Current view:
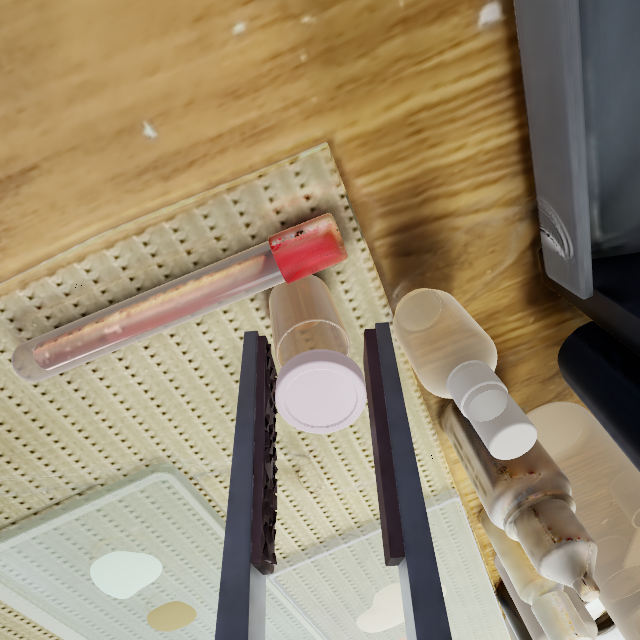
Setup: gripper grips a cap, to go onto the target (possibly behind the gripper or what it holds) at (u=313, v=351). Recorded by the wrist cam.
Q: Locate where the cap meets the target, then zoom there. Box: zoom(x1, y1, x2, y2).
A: zoom(240, 280, 400, 440)
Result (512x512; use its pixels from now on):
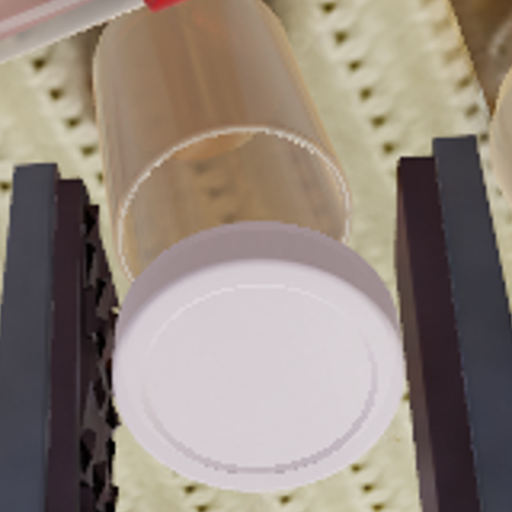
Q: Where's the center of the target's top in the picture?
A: (235, 229)
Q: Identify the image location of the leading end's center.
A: (257, 340)
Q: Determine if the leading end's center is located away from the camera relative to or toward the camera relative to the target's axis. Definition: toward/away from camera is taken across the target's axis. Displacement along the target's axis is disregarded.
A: Away
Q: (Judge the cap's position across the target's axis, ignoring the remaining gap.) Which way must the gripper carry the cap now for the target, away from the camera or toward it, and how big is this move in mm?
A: Toward the camera, 4.1 mm.
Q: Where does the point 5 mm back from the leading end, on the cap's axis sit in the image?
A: (257, 378)
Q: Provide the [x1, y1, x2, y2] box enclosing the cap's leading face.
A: [115, 219, 399, 450]
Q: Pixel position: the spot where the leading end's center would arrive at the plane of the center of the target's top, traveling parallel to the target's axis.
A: (237, 267)
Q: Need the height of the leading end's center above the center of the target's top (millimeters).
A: 10.4 mm
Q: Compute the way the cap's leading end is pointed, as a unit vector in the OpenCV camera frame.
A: [0.00, -0.48, 0.88]
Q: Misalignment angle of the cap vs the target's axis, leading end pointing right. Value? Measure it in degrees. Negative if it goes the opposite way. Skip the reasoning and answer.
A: 9
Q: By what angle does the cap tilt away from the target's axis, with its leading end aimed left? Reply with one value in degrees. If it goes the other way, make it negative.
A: -9
